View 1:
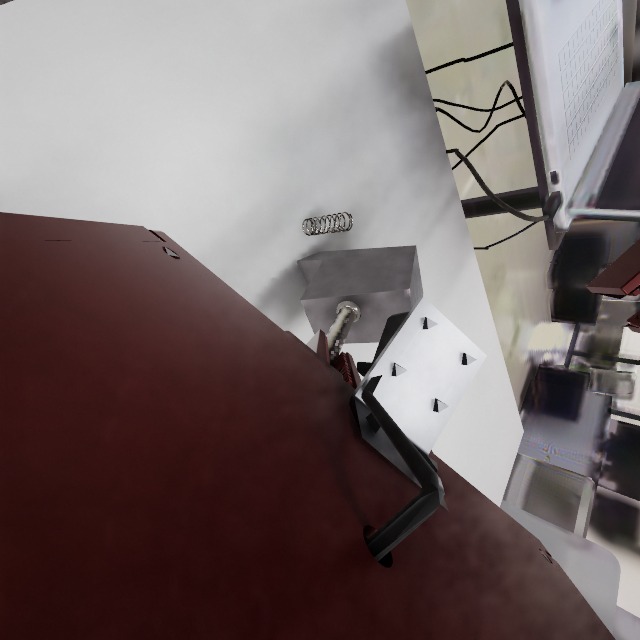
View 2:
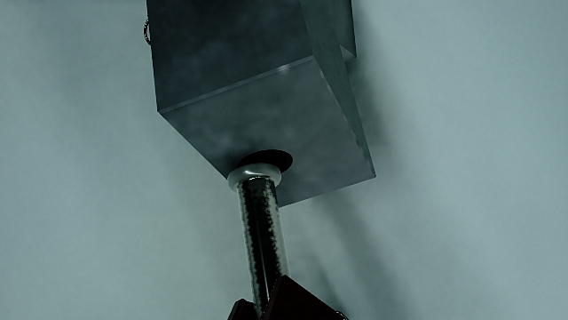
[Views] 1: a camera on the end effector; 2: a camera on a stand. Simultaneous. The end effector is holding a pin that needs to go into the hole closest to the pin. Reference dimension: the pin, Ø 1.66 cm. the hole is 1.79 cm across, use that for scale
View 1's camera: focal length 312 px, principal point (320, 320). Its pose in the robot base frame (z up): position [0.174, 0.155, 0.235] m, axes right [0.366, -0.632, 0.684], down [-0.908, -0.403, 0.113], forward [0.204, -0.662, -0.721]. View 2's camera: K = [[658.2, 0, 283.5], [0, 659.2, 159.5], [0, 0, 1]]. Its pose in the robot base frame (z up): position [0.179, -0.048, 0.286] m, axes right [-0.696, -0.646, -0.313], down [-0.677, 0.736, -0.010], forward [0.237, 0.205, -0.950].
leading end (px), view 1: (349, 310)
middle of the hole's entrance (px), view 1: (348, 312)
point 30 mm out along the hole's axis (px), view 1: (337, 340)
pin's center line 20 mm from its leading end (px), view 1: (340, 328)
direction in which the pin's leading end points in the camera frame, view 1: [0.35, -0.60, 0.72]
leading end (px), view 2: (253, 173)
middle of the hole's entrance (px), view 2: (264, 164)
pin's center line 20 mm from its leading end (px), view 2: (263, 233)
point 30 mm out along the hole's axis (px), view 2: (281, 252)
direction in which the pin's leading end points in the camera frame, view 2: [-0.16, -0.89, 0.43]
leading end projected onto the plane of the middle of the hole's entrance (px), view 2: (252, 165)
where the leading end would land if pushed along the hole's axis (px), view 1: (350, 308)
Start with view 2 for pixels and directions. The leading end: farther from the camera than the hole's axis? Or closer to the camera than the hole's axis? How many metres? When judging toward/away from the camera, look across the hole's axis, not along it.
0.0010 m closer
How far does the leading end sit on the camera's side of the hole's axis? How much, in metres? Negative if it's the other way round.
0.0010
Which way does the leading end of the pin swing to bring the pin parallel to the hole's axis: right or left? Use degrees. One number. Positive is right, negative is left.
-1
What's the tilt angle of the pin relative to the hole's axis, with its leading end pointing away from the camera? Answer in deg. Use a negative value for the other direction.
-3
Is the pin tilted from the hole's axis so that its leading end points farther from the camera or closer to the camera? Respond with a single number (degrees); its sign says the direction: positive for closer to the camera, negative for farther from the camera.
3
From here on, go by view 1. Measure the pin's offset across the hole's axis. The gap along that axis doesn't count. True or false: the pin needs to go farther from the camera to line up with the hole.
True
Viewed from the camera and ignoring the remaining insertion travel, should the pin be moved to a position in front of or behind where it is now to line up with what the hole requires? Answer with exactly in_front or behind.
behind
